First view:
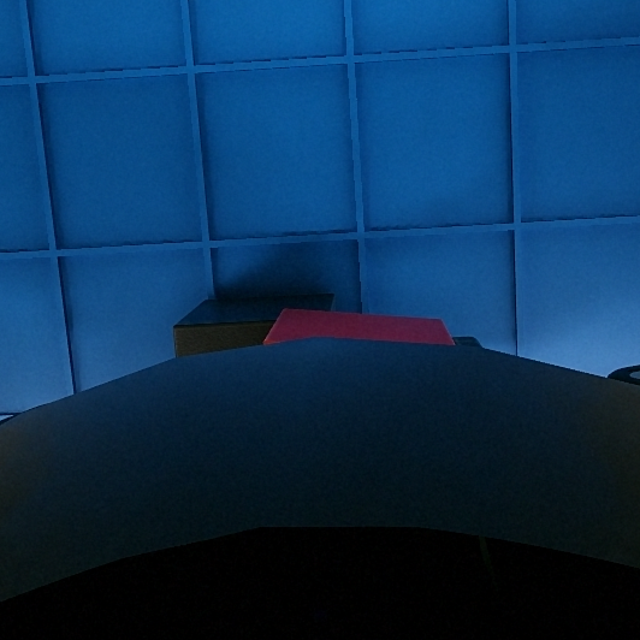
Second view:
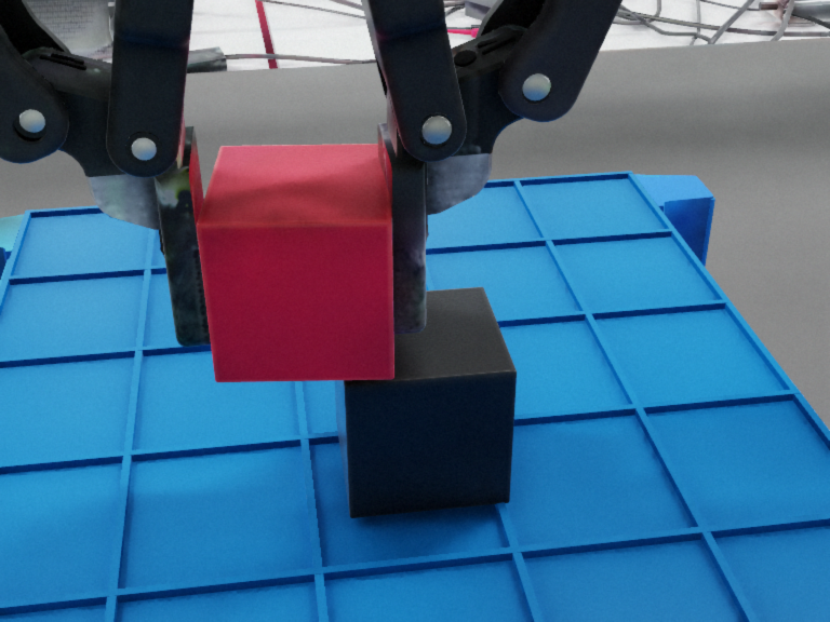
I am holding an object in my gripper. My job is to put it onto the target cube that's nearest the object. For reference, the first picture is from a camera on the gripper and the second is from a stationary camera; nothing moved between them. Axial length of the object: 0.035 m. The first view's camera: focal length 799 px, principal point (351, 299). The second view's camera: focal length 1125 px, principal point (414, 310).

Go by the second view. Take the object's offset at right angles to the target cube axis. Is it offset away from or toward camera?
Toward

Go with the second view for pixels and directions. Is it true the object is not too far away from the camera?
Yes

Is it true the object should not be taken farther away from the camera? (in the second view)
No

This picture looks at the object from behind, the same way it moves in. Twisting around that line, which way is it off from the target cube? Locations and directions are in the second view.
Clockwise.

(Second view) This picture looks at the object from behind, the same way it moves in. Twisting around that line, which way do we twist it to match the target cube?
Counterclockwise.

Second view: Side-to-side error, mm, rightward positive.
-22.9 mm
